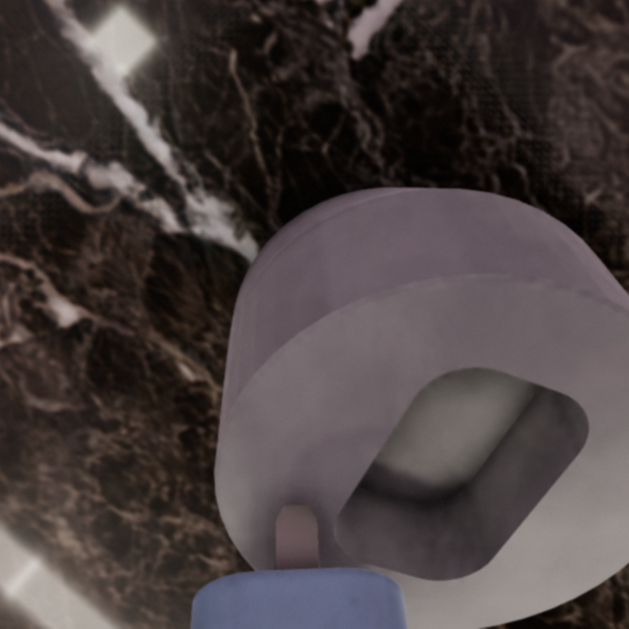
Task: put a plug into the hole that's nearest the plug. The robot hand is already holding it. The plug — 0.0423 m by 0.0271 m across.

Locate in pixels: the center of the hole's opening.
[456, 484]

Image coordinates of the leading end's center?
[296, 527]

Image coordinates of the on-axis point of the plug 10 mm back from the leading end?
[298, 592]

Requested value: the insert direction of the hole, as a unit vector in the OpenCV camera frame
[-0.03, -0.47, 0.88]

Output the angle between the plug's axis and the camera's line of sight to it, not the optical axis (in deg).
63°

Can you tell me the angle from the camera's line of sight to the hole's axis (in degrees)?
48°

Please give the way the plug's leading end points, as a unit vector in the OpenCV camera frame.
[-0.04, -0.66, 0.75]

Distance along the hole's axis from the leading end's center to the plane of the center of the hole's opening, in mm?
3.3 mm

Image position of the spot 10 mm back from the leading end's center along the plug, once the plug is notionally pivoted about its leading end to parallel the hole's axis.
[297, 583]

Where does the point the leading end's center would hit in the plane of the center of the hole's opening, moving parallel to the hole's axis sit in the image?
[295, 510]

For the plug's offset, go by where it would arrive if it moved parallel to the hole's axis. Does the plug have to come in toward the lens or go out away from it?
in

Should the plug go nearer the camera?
Yes

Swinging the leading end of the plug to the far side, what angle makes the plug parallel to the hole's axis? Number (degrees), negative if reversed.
13

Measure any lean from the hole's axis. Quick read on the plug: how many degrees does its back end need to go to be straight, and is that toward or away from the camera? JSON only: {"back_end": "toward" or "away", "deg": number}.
{"back_end": "toward", "deg": 13}

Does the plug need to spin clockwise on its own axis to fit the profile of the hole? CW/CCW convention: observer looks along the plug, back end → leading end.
Yes

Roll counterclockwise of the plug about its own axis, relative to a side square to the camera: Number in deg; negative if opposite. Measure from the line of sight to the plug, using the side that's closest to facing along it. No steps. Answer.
0

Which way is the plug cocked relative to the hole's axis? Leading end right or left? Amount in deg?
Right, 1°
